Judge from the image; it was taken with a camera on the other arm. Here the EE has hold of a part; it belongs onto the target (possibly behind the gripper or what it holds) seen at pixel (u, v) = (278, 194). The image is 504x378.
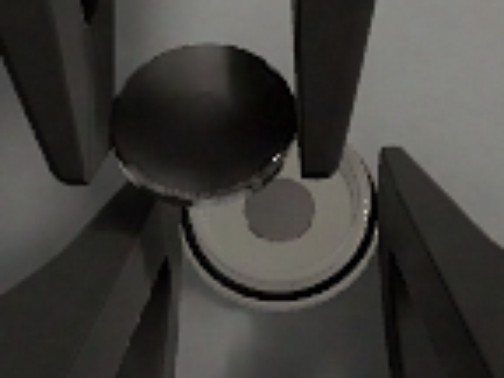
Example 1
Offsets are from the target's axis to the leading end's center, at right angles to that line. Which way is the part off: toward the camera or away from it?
Toward the camera, 1 mm.

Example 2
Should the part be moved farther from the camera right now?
Yes

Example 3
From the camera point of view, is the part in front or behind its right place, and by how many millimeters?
In front, 1 mm

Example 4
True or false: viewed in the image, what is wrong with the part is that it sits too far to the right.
False

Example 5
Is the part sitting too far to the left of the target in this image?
Yes

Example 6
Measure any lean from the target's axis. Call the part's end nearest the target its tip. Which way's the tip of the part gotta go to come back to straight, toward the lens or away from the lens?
Away

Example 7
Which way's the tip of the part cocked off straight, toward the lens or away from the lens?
Toward

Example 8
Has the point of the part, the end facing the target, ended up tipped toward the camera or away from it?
Toward the camera
